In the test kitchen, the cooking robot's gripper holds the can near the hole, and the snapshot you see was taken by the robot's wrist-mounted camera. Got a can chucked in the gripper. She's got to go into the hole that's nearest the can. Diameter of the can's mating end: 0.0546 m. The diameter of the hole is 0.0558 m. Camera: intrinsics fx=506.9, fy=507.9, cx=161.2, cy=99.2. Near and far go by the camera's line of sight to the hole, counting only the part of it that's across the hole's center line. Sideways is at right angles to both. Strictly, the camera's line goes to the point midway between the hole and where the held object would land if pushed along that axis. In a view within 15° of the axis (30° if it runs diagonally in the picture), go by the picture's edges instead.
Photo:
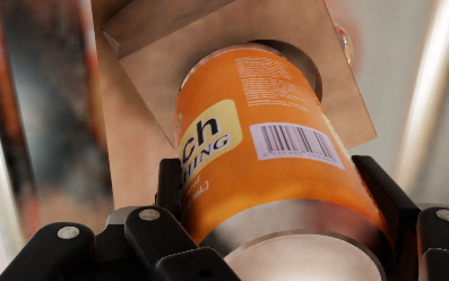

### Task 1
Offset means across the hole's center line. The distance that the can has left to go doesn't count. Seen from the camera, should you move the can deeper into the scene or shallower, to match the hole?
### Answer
Deeper
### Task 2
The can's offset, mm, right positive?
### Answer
-7.4 mm
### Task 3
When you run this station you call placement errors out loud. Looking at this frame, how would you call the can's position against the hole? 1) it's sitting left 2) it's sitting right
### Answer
1
